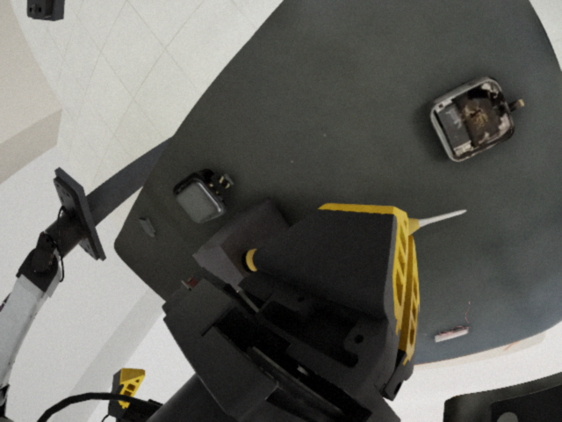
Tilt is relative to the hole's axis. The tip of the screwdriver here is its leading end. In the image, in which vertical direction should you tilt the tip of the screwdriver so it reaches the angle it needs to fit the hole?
Down
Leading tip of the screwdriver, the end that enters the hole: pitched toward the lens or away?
Toward the lens
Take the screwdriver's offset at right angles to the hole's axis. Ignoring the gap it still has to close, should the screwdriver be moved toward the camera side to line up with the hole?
No
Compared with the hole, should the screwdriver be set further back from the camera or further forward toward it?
Further back
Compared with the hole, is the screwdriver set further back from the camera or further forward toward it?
Further forward
